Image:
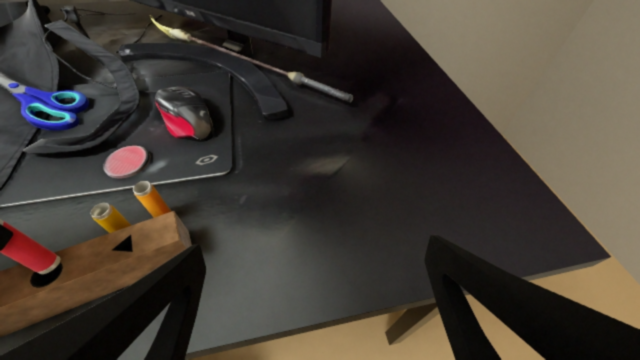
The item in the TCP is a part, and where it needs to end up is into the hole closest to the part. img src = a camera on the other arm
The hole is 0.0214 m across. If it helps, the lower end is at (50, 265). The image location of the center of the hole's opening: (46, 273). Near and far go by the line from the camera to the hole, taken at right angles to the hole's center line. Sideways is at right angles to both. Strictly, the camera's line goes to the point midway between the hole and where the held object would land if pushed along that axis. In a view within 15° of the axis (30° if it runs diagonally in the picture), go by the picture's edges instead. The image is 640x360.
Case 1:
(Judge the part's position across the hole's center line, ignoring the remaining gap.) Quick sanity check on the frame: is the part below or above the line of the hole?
Above

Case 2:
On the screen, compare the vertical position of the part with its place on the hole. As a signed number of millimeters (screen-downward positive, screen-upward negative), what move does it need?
+6 mm

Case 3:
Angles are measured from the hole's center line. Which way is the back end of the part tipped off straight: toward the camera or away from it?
The back end is tipped away from the camera.

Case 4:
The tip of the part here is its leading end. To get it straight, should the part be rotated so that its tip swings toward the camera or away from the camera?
Away from the camera

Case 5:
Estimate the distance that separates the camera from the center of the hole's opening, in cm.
34.8 cm

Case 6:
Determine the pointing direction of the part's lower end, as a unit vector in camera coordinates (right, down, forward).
[0.16, 0.70, 0.70]

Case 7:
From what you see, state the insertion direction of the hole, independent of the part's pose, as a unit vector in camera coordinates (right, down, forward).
[-0.02, 0.63, 0.78]

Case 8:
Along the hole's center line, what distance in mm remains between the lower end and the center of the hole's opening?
5 mm

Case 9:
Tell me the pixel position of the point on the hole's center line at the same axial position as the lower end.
(42, 271)

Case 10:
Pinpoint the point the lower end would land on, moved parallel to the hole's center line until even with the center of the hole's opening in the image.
(53, 267)
